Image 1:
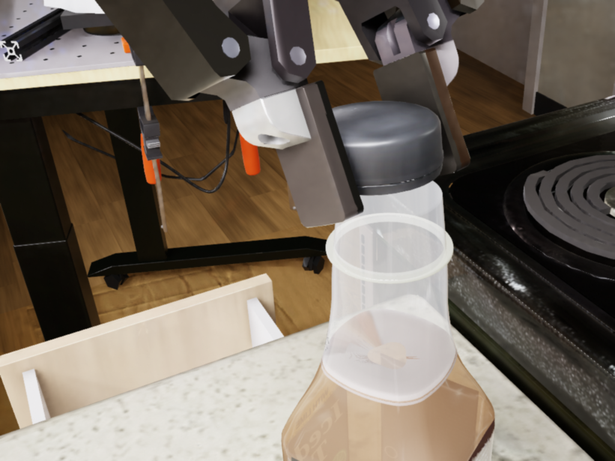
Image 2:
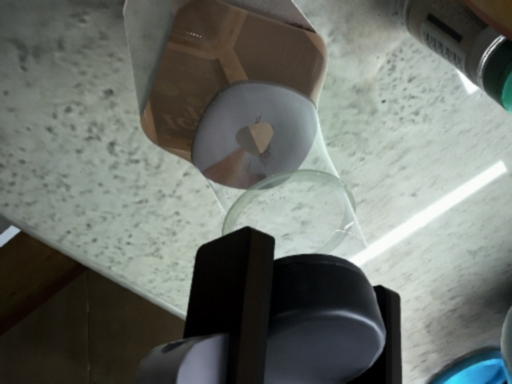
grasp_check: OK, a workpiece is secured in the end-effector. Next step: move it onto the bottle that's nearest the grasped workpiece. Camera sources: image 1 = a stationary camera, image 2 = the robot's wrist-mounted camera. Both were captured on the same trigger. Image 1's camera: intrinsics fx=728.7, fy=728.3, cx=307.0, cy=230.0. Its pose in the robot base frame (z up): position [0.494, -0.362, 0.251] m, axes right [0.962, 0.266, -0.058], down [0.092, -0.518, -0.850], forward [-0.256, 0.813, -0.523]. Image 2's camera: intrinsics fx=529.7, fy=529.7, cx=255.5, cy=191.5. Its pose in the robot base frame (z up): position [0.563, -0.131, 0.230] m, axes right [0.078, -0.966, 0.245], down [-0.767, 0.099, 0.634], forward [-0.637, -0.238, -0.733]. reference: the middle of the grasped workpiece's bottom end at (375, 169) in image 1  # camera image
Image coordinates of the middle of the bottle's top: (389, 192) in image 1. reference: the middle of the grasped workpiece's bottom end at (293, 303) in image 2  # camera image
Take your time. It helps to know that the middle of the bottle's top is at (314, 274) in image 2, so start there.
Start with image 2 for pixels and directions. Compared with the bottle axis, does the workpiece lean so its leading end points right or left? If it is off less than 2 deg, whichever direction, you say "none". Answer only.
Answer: right

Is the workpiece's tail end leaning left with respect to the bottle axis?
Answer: yes

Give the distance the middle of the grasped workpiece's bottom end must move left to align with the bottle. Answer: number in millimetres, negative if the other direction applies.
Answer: -7.7

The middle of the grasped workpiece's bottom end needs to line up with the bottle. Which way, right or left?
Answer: right

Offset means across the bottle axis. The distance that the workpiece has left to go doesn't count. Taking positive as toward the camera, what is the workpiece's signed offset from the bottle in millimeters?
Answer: -2.8 mm

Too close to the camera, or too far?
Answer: Too far.

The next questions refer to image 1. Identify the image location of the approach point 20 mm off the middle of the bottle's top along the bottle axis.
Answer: (389, 129)

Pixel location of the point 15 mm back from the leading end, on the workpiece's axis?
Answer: (373, 121)

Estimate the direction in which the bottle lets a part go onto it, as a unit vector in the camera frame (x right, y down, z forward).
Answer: [0.06, 0.85, 0.52]

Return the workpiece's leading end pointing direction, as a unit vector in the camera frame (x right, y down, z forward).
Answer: [0.08, 0.90, 0.44]

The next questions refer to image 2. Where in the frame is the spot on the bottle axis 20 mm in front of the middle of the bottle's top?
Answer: (343, 340)

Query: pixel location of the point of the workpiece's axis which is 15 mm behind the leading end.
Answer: (307, 356)

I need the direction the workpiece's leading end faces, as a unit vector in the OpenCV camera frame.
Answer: [-0.16, -0.67, 0.72]

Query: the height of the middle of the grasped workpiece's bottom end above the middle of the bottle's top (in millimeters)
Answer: 3.9 mm

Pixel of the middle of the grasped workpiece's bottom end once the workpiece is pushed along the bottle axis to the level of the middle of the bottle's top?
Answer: (289, 291)

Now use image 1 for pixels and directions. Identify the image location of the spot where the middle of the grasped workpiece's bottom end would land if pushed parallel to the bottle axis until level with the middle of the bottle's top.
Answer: (375, 181)
